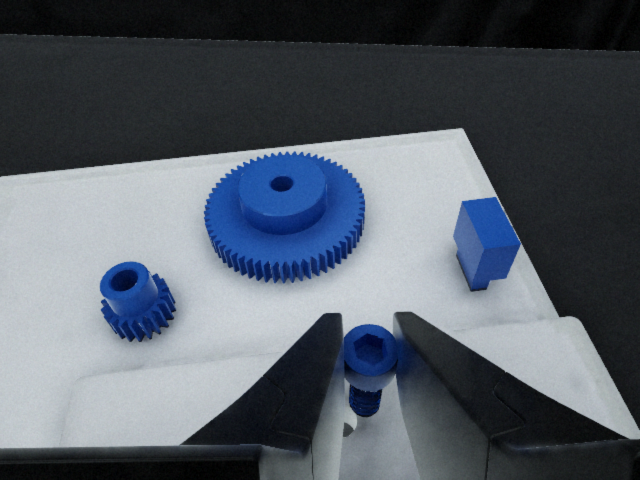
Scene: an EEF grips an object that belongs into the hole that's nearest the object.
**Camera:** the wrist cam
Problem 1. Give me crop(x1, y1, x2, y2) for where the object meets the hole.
crop(290, 310, 440, 460)
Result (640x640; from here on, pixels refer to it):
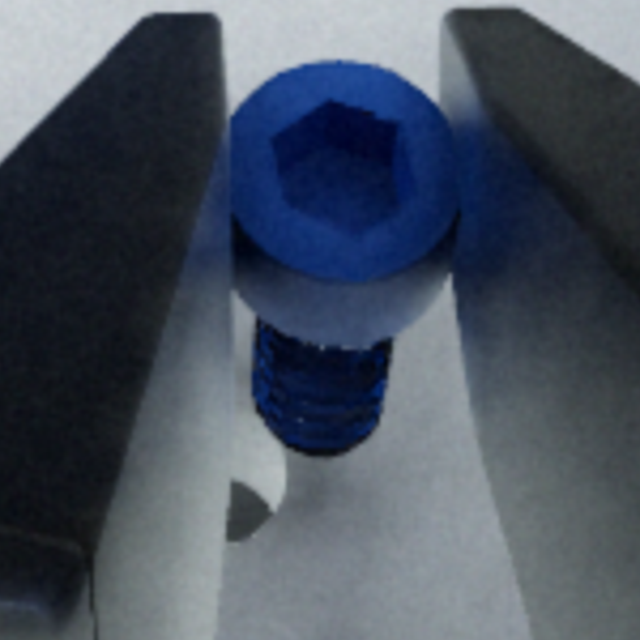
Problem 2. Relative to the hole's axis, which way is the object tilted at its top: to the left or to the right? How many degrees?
1 degree right
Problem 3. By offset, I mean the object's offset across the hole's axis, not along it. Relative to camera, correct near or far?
Near
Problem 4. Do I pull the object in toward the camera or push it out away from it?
Pull it in toward the camera, 2 mm.
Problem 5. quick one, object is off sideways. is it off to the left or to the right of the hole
to the right
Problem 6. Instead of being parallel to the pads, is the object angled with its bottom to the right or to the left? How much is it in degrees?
1 degree left
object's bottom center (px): [317, 392]
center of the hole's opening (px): [212, 469]
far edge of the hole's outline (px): [215, 398]
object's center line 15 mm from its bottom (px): [329, 279]
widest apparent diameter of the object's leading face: 135 px
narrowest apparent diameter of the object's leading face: 126 px
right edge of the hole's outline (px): [285, 473]
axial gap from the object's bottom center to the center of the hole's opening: 0.008 m
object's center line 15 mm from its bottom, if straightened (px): [326, 283]
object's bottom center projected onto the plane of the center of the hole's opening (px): [314, 441]
